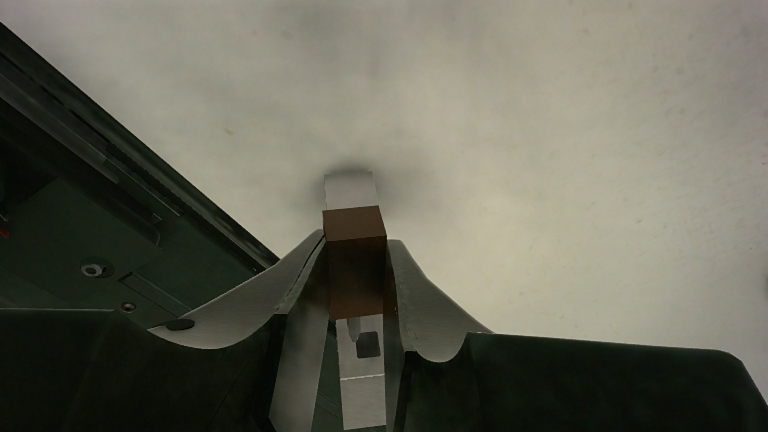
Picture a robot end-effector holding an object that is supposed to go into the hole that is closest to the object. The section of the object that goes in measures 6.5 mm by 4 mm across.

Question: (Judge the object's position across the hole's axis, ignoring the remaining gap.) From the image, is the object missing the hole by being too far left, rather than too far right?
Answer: Yes
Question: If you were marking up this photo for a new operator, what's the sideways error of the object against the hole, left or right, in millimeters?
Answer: Left, 4.9 mm
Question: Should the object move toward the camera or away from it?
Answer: away
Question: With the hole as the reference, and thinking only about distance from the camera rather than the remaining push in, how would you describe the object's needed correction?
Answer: Further from the camera
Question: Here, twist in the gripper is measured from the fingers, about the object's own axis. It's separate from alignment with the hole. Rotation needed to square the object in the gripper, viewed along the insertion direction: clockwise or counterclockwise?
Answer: Clockwise
